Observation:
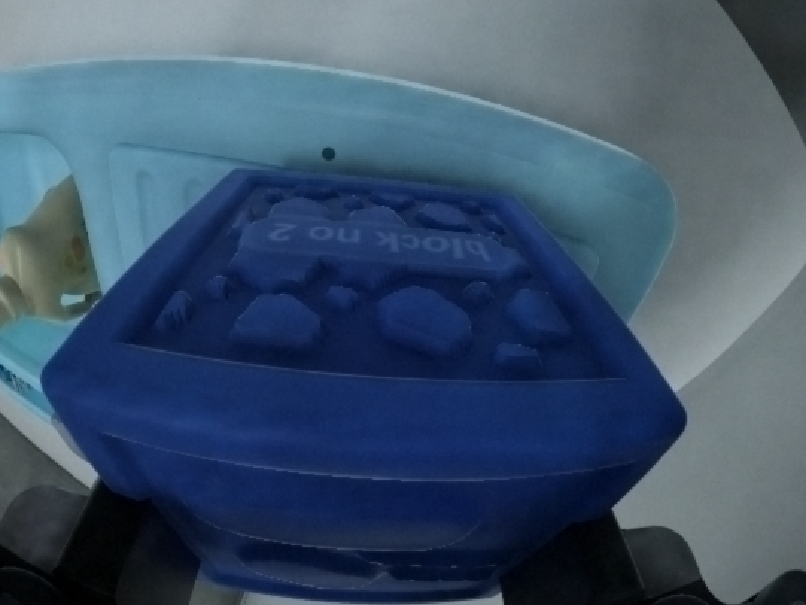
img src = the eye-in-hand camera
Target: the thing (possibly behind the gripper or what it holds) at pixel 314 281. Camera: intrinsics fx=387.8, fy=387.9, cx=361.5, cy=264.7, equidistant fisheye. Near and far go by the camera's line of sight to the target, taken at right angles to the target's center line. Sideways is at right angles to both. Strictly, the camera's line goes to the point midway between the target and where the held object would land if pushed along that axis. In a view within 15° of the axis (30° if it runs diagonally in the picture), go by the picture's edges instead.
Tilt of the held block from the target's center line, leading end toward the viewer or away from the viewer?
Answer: Away
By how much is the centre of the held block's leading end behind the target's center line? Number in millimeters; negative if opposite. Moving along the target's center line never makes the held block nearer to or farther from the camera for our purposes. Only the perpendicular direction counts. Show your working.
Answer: Leading end at (364, 300), target at (314, 281)
Gap along the axis ≈ 8.3 mm
Pushed straight on, it lands at (371, 279)
Its miss has a component of 25.3 px toward the viewer
Scale that way ≈ 3.52 px/mm
Offset = 25.3 / 3.52 = 7.2 mm
=> -7.2
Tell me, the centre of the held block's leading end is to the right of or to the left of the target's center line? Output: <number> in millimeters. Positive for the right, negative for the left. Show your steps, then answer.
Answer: Leading end at (364, 300), target at (314, 281)
Gap along the axis ≈ 8.3 mm
Pushed straight on, it lands at (371, 279)
Its miss has a component of 50.7 px to the right
Scale that way ≈ 4.32 px/mm
Offset = 50.7 / 4.32 = 11.7 mm
=> 11.7
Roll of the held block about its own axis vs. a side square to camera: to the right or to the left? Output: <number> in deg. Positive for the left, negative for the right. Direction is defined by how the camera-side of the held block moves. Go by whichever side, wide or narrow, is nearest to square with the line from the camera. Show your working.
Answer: Across its leading end, its midline runs from (238, 287) to (487, 309)
Square to the camera, that would run from (239, 294) to (489, 303)
So it's rolled about 4° to the right
=> -4
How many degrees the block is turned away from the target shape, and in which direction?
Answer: 4° counterclockwise
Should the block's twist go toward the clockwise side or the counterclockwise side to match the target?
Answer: clockwise
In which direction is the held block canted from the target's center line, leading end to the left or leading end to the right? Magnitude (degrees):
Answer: 9° left
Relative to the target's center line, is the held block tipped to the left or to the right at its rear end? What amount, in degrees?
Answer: 9° right
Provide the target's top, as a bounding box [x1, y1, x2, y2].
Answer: [104, 143, 608, 404]
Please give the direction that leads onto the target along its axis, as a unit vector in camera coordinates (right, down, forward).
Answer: [0.19, -0.50, 0.85]
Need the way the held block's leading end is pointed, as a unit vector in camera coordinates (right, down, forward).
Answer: [0.02, -0.49, 0.87]
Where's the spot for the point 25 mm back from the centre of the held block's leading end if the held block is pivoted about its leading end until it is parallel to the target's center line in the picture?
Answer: (334, 388)
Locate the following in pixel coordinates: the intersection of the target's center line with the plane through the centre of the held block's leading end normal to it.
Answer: (303, 301)
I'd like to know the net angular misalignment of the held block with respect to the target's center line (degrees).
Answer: 10
